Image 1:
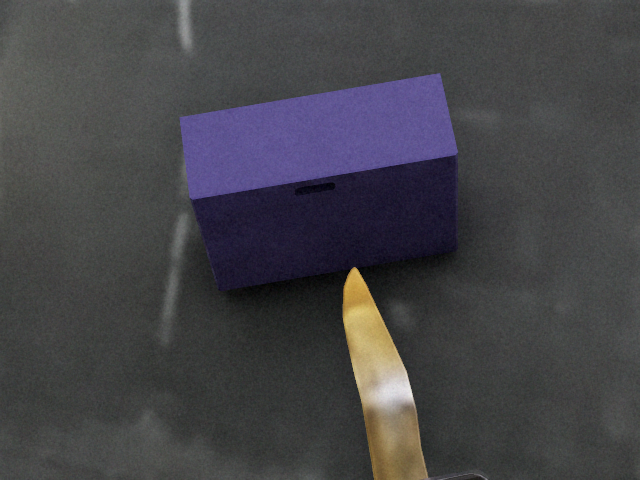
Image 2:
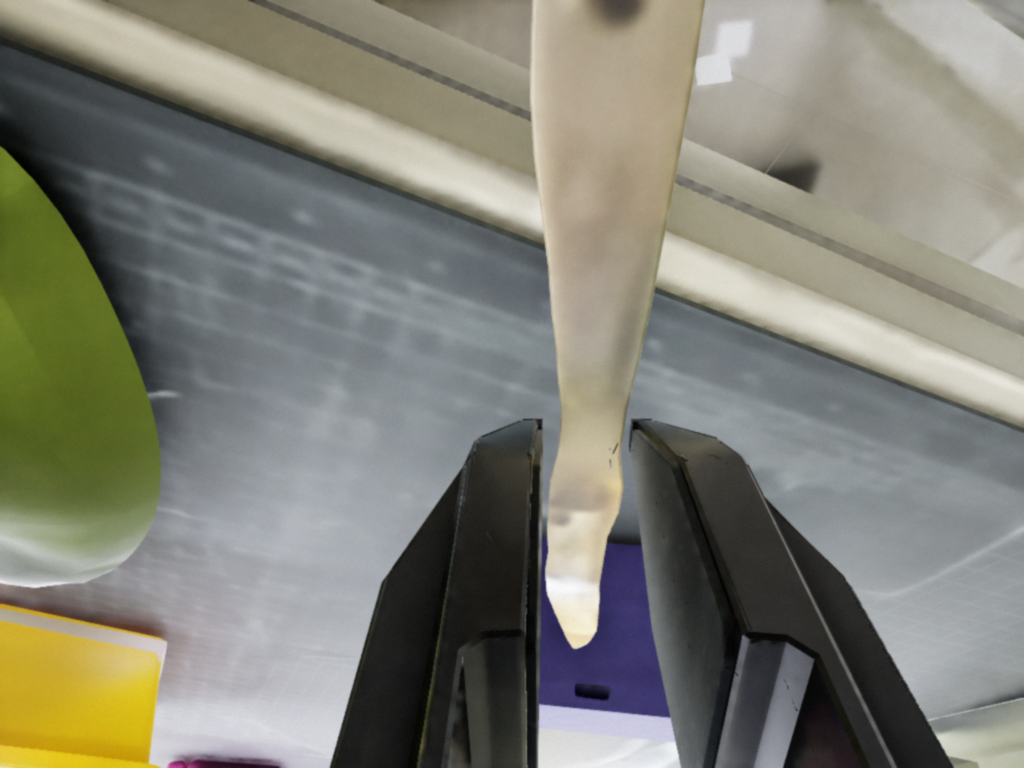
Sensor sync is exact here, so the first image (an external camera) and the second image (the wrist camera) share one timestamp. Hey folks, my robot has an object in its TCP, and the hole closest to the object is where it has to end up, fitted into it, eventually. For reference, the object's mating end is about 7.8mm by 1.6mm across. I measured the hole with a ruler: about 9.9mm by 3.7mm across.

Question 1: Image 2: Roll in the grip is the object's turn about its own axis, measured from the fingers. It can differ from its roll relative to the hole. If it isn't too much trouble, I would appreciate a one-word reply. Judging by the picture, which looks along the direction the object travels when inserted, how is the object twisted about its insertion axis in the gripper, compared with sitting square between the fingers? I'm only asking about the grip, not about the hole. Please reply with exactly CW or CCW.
CW

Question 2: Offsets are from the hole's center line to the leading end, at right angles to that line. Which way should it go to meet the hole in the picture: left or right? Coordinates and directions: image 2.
Right

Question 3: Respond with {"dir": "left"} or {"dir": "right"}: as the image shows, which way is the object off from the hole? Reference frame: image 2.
{"dir": "left"}

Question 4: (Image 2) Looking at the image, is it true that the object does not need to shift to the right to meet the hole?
No

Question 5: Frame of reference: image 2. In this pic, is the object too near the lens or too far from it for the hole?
Too far

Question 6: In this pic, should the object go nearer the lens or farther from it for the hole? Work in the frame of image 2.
Nearer
